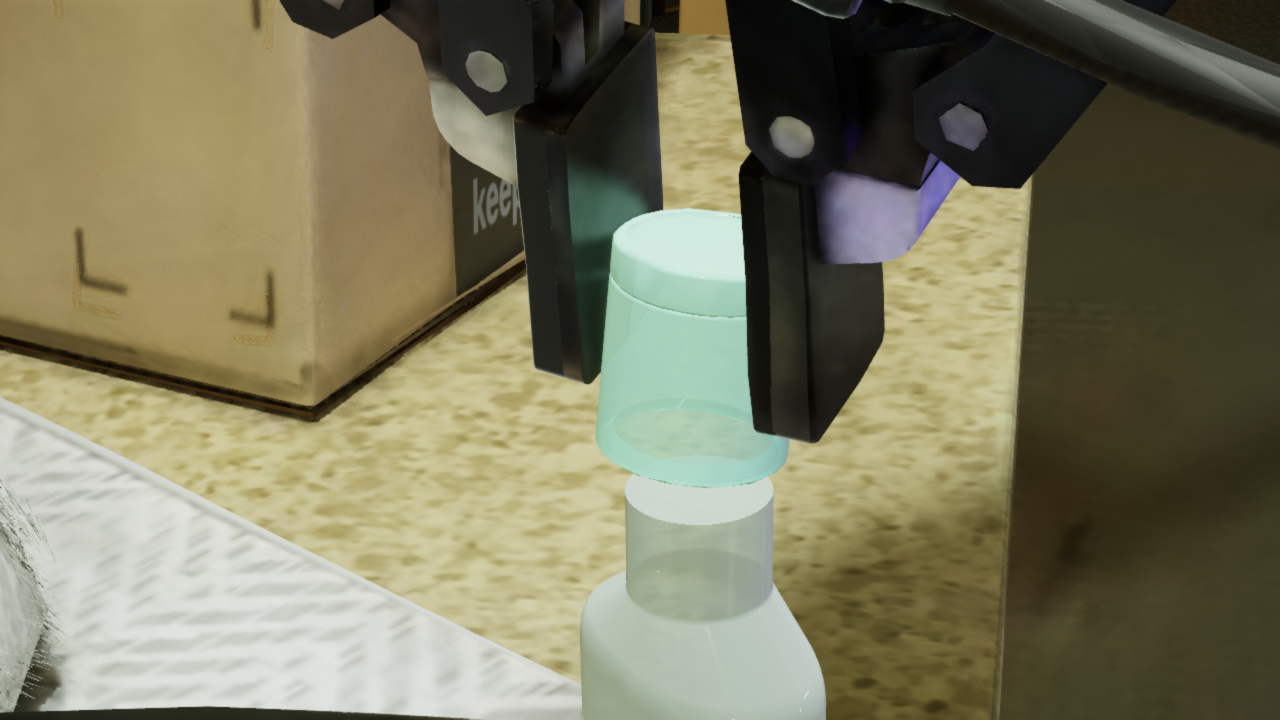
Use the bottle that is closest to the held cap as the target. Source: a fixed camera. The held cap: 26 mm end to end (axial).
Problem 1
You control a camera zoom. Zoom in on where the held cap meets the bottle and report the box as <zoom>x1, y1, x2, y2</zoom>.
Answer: <zoom>500, 150, 930, 580</zoom>
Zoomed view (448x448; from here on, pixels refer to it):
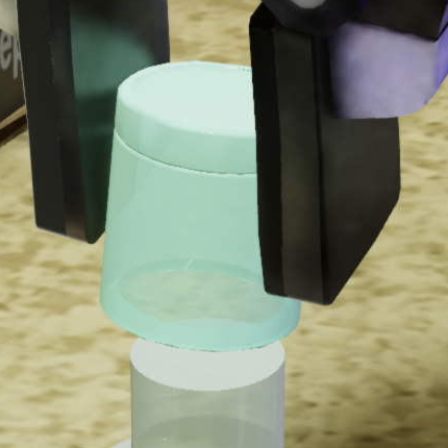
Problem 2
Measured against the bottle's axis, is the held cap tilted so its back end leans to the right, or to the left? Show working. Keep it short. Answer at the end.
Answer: Leading end at (199, 309)
20 mm back along its center line: (216, 142)
If it were straight, that would be at (197, 145)
The difference has a component of 18.5 px to the right
At about 9.19 px/mm, that's 18.5 / 9.19 = 2.0 mm
Its back end leans asin(2.0 / 20) = 6° that way, so its leading end points to the left
Answer: right
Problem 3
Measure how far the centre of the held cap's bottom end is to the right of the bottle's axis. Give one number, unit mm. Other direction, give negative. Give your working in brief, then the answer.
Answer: Leading end at (199, 309), bottle at (207, 353)
Gap along the axis ≈ 6.4 mm
Pushed straight on, it lands at (200, 360)
Its miss has a component of 7.6 px to the left
Scale that way ≈ 8.86 px/mm
Offset = 7.6 / 8.86 = 0.9 mm
Answer: -0.9
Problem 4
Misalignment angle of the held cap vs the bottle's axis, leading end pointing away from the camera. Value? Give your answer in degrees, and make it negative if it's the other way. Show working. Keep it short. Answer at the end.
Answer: If it were straight, the held cap would be seen about 63° from end-on
It's seen about 66° from end-on
Its back end leans 66 - 63 = 3° further from the camera, so its leading end points nearer to the camera
Answer: -3
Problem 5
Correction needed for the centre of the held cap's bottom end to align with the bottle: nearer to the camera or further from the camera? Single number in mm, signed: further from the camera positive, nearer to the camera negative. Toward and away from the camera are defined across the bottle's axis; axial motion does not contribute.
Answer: +1.6
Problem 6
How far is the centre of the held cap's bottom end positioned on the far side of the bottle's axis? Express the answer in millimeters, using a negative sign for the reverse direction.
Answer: -1.6
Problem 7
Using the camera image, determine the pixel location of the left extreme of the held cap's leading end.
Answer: (98, 301)
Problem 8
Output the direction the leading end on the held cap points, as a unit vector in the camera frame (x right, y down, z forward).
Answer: [-0.08, 0.92, 0.38]
